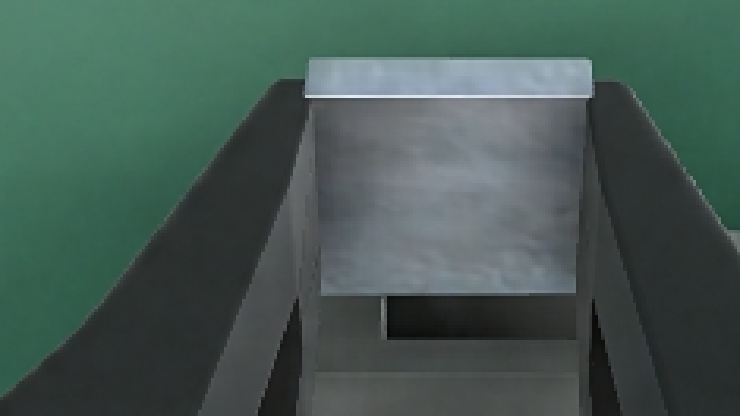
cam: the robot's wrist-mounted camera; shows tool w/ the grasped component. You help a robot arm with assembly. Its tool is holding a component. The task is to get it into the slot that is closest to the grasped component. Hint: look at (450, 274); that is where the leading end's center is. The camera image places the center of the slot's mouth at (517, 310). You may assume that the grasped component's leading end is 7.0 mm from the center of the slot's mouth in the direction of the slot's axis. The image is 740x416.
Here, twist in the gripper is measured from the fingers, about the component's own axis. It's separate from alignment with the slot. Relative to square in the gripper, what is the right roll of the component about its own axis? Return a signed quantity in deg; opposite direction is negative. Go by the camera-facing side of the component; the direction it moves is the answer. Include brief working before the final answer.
Across its leading end, its midline runs from (318, 274) to (581, 273)
Square in the fingers, that would run from (318, 274) to (581, 273)
So it's rolled about 0°
Final answer: 0
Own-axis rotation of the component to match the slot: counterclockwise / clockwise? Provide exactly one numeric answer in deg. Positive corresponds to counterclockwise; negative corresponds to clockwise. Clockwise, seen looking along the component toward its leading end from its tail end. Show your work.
Across its leading end, its midline runs from (318, 274) to (581, 273)
Matched to the slot, that would run from (318, 272) to (581, 275)
So it's rolled about 1° counterclockwise
Final answer: -1
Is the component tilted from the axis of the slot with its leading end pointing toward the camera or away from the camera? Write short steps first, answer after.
If it were straight, the component would be seen about 42° from end-on
It's seen about 40° from end-on
Its tail end leans 42 - 40 = 2° toward the camera, so its leading end points away from the camera
Final answer: Away
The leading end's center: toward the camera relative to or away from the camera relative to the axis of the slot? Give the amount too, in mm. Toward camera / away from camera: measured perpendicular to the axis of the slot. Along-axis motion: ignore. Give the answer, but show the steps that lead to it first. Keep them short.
Leading end at (450, 274), slot at (517, 310)
Gap along the axis ≈ 7.0 mm
Pushed straight in, it lands at (451, 338)
Its miss has a component of 27.7 px toward the camera
Scale that way ≈ 10.35 px/mm
Offset = 27.7 / 10.35 = 2.7 mm
Final answer: Toward, 2.7 mm
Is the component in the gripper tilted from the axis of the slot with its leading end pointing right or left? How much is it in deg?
0 deg
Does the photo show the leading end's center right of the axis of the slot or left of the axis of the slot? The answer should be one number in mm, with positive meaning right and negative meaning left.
-5.2
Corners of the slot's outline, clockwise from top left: (384, 281), (650, 282), (656, 340), (378, 339)
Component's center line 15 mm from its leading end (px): (449, 128)
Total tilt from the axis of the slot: 2 deg
